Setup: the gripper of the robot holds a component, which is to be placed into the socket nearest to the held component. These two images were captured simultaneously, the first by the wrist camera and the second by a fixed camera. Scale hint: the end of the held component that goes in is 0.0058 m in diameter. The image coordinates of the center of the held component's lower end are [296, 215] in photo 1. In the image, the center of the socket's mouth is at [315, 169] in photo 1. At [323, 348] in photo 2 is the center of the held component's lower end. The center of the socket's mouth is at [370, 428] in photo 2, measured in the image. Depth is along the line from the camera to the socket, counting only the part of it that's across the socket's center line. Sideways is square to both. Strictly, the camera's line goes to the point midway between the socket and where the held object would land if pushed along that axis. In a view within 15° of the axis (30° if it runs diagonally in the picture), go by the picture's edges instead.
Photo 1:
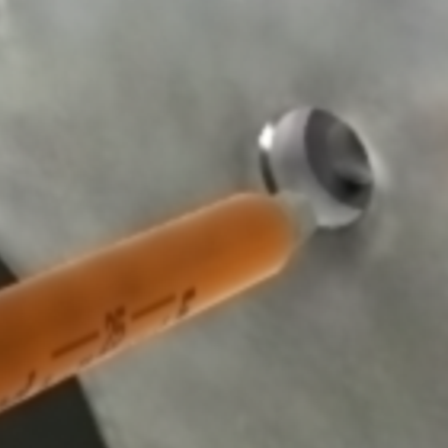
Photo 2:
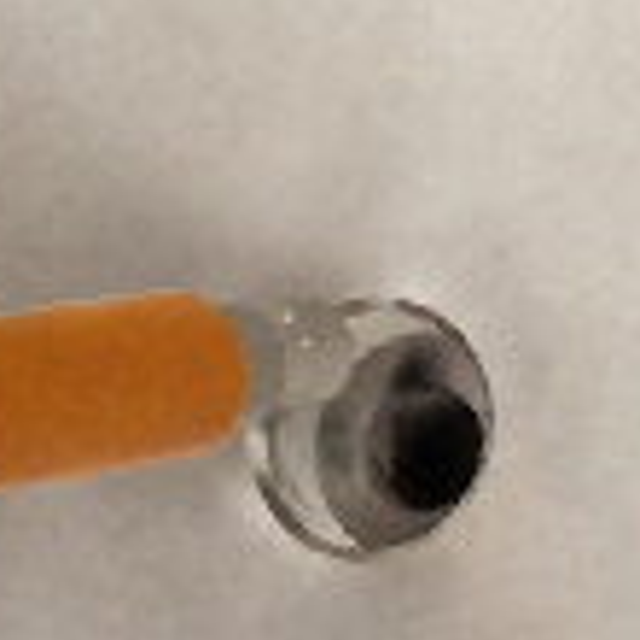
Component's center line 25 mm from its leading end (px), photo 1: [196, 261]
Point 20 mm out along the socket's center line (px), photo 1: [186, 228]
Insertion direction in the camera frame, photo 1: [0.70, -0.17, 0.69]
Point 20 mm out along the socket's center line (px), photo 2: [191, 364]
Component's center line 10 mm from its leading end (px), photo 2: [198, 368]
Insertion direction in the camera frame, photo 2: [0.32, 0.17, 0.93]
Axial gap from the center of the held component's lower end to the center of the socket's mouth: 3.3 mm
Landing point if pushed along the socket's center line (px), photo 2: [351, 359]
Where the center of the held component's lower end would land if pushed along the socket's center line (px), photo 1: [316, 205]
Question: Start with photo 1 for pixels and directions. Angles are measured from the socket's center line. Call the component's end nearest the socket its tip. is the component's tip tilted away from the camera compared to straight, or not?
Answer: yes
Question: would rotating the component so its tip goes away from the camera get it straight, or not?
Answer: no
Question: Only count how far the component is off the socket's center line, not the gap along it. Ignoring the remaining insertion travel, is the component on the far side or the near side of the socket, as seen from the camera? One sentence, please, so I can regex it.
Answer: It is on the far side.
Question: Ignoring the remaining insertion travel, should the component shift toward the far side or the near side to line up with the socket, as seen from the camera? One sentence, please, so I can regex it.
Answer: It should shift toward the near side.
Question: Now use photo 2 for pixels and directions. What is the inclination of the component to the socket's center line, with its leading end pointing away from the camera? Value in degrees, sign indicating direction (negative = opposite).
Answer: -6
